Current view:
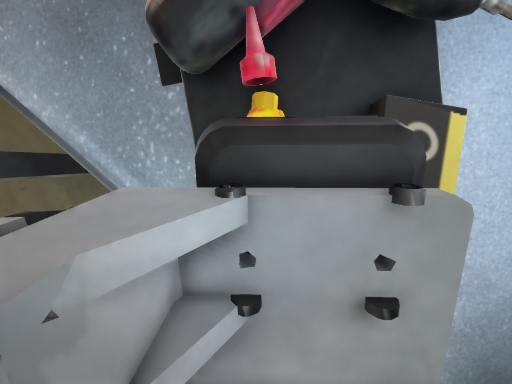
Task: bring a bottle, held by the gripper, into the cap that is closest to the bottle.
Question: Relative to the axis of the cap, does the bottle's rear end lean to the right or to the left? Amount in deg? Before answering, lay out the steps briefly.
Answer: Leading end at (265, 96)
10 mm back along its center line: (264, 113)
If it were straight, that would be at (267, 113)
The difference has a component of 2.8 px to the left
At about 1.67 px/mm, that's 2.8 / 1.67 = 1.7 mm
Its rear end leans asin(1.7 / 10) = 10° that way, so its leading end points to the right
Answer: left, 10°
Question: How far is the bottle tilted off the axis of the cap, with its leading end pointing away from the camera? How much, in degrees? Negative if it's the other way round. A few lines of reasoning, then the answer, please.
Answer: If it were straight, the bottle would be seen about 81° from end-on
It's seen about 70° from end-on
Its rear end leans 81 - 70 = 11° nearer to the camera, so its leading end points further from the camera
Answer: 11
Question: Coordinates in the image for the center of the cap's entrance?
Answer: (259, 81)
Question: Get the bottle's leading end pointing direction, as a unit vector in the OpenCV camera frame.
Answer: [0.05, -1.00, -0.01]
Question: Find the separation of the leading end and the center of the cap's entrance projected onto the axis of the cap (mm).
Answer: 8.2 mm
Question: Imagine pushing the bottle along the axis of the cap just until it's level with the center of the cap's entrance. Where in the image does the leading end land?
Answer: (263, 81)
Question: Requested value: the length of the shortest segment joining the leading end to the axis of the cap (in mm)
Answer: 4.0 mm
